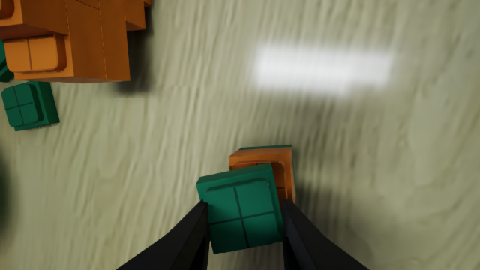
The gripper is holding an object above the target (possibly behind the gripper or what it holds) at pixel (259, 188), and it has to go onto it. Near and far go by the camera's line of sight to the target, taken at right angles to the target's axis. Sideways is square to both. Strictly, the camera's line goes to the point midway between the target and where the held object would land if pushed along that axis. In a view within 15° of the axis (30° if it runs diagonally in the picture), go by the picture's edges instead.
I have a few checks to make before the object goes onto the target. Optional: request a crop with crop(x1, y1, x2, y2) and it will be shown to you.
crop(190, 110, 330, 250)
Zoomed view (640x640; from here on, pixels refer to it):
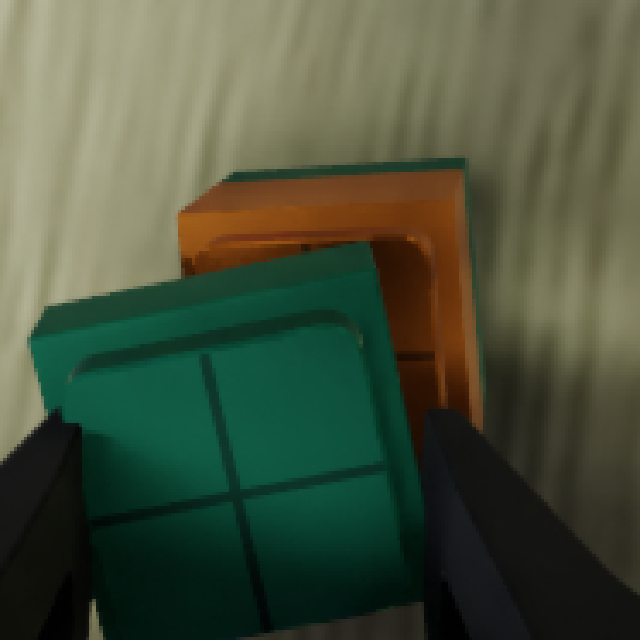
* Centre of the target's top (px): (316, 359)
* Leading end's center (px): (240, 428)
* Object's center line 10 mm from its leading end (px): (238, 473)
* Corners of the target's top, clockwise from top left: (186, 244), (430, 232), (450, 477), (210, 477)
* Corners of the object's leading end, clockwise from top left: (44, 306), (368, 239), (432, 547), (120, 606)
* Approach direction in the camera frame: [0.23, -0.13, 0.96]
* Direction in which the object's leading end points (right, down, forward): [0.03, -0.16, 0.99]
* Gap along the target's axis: 17.5 mm
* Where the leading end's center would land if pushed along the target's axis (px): (276, 369)

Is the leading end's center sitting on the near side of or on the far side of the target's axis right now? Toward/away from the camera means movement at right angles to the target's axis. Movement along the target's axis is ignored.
Far side

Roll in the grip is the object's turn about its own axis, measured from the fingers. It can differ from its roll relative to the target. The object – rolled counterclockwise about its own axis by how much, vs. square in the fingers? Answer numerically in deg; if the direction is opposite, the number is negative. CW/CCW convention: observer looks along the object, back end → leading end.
12

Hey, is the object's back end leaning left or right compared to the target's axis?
Right

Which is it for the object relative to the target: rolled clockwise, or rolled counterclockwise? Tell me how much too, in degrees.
6° counterclockwise

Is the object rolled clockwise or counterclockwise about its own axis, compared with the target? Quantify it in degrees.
6° counterclockwise
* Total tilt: 12°
